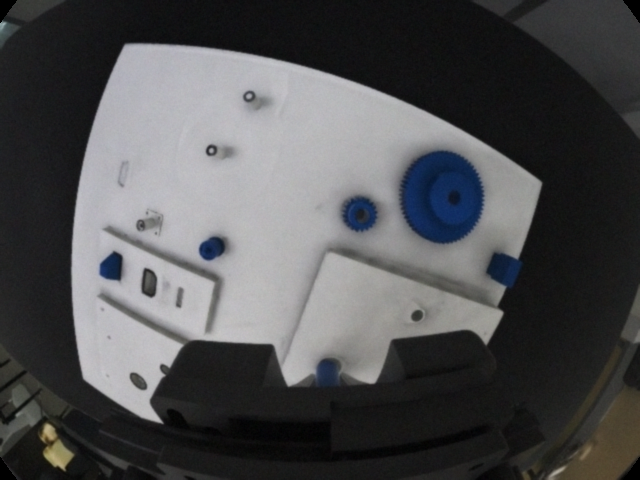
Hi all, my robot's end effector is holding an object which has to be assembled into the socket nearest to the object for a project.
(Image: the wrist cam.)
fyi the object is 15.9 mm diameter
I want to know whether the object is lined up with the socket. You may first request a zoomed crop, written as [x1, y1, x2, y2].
[260, 330, 360, 430]
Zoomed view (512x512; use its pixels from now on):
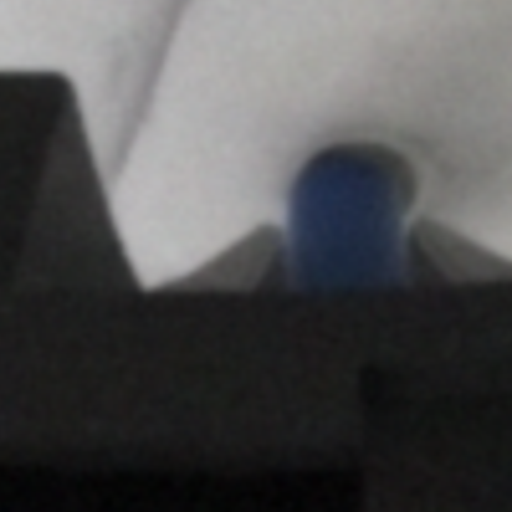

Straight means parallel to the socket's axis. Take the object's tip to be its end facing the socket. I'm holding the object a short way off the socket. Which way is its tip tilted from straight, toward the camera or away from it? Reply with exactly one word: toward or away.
away

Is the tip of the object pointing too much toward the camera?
No

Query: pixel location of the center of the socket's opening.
[356, 190]

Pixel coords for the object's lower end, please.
[345, 204]

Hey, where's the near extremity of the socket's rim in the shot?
[354, 142]

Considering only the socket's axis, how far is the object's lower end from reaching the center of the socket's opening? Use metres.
0.0041 m

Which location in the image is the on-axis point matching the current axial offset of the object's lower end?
[356, 207]

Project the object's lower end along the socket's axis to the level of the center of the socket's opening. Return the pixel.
[344, 187]

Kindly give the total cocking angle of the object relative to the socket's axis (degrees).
14
